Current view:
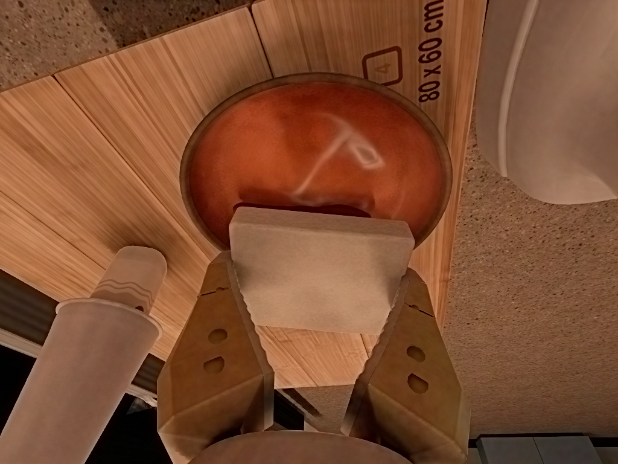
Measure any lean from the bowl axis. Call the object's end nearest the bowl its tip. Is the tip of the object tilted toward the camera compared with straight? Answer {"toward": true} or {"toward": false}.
{"toward": false}
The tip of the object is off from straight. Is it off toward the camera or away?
away
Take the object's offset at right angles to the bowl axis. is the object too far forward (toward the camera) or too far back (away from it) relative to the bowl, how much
too far forward, 13 mm
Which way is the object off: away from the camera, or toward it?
toward
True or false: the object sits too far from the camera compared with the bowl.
False
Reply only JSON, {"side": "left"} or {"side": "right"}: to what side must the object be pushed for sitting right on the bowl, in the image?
{"side": "left"}
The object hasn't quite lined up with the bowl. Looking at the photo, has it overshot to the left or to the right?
It has overshot to the right.
